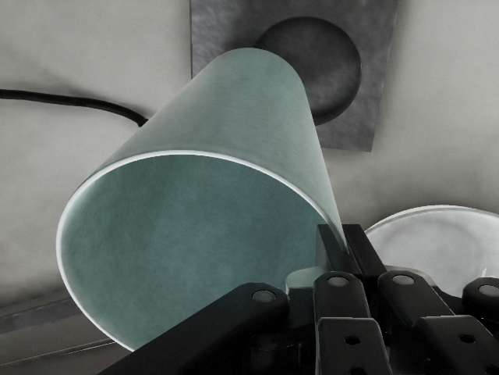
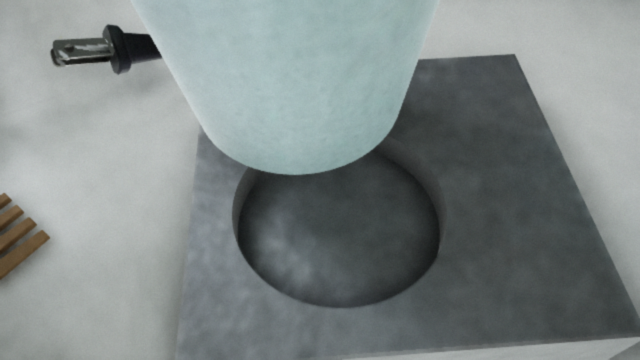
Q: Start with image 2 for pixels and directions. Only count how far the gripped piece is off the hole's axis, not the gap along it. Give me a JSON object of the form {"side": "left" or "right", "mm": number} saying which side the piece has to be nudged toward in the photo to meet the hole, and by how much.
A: {"side": "right", "mm": 10.4}
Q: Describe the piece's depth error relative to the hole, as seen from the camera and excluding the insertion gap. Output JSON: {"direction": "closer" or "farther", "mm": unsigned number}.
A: {"direction": "farther", "mm": 24.3}
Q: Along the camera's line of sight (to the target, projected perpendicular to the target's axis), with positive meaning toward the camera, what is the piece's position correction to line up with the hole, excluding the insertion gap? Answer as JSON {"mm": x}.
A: {"mm": 24.3}
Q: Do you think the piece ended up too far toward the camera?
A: No
